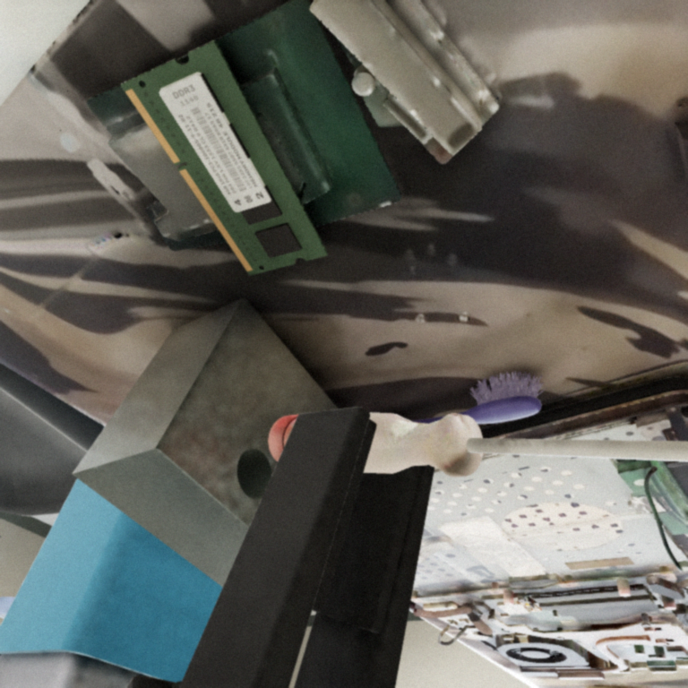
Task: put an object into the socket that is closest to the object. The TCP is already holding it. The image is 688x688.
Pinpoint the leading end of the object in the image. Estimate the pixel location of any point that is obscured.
(286, 440)
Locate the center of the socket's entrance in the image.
(255, 473)
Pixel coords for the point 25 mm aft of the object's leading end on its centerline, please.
(337, 441)
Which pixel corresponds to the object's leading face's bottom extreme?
(290, 464)
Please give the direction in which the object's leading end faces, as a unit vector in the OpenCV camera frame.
[-0.63, 0.12, 0.77]
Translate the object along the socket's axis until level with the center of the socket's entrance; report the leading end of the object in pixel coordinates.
(229, 455)
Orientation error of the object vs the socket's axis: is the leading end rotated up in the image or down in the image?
Up
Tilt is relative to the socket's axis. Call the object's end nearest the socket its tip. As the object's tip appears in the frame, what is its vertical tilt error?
Tip tilted up
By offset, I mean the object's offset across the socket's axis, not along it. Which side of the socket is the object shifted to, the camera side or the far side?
The camera side, 10 mm.
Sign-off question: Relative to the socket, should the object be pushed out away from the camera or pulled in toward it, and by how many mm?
Out away from the camera, 10 mm
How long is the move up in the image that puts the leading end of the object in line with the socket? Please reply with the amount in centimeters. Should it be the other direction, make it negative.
-0.8
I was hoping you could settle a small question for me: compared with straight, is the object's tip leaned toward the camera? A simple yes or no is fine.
No
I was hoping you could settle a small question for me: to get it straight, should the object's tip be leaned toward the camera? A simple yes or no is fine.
Yes
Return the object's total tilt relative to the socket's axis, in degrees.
22
